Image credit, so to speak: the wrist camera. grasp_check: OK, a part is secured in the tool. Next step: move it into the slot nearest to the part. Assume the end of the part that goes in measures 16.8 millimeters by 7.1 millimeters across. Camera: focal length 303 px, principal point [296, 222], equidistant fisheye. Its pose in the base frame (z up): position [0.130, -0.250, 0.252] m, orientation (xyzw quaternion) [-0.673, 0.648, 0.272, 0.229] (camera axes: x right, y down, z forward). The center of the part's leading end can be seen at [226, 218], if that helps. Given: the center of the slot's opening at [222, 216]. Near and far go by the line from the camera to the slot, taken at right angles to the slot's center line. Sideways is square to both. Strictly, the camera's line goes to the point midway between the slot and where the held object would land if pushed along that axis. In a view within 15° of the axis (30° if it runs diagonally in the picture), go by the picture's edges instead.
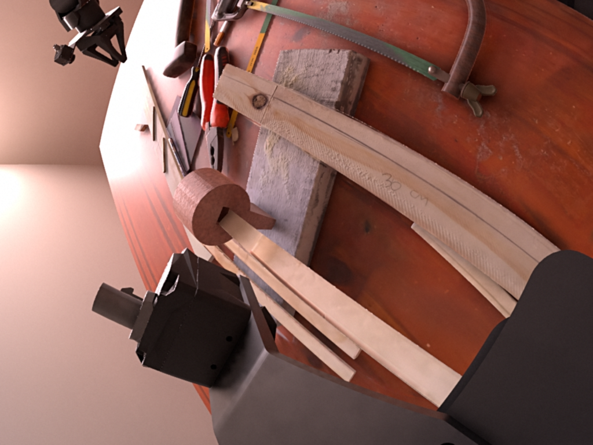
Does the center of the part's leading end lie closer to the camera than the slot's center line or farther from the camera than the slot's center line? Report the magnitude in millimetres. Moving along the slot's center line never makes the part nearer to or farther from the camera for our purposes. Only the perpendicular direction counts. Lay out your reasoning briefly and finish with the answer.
Leading end at [226, 218], slot at [222, 216]
Gap along the axis ≈ 0.6 mm
Pushed straight in, it lands at [226, 218]
Its miss has a component of 3.5 px farther from the camera
Scale that way ≈ 0.82 px/mm
Offset = 3.5 / 0.82 = 4.3 mm
=> 4.3 mm farther
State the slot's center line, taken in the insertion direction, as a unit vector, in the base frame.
[0.41, 0.91, 0.00]
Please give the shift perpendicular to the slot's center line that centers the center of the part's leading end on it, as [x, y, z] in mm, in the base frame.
[1.8, -0.8, 3.9]
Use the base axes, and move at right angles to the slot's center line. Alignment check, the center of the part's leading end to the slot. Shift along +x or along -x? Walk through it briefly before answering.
Move down in the image ≈ 0.5 mm, along [-0.75, 0.34, 0.56]
Move farther from the camera ≈ -4.3 mm, along [-0.51, 0.23, -0.83]
x: 0.5 × -0.75 + -4.3 × -0.51 = 1.8 mm
=> +x
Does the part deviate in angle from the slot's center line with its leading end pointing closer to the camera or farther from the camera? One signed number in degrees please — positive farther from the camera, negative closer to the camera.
11
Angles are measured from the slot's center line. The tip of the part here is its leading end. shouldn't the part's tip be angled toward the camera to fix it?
yes
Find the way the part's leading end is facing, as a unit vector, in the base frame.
[0.30, 0.94, -0.16]
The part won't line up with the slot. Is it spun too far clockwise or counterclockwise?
It's spun 28° too far clockwise.
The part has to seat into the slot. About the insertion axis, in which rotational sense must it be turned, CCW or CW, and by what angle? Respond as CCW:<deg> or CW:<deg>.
CCW:28
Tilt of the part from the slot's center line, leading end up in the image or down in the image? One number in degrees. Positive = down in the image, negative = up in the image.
0
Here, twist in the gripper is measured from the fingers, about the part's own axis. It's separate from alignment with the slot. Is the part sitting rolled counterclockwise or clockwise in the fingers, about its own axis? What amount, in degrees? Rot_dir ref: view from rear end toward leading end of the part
19 deg clockwise
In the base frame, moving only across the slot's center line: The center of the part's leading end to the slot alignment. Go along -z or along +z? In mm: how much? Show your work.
Move down in the image ≈ 0.5 mm, along [-0.75, 0.34, 0.56]
Move farther from the camera ≈ -4.3 mm, along [-0.51, 0.23, -0.83]
z: 0.5 × 0.56 + -4.3 × -0.83 = 3.8 mm
=> 3.8 mm +z
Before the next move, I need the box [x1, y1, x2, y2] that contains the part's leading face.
[217, 209, 234, 227]
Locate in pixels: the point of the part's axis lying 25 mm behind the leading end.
[238, 229]
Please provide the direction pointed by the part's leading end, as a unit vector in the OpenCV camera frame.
[-0.60, -0.36, 0.72]
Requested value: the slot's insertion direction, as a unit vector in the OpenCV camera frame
[-0.68, -0.46, 0.57]
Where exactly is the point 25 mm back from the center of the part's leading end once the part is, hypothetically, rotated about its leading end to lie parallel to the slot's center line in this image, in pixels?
[242, 232]
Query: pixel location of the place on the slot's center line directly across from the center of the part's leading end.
[223, 216]
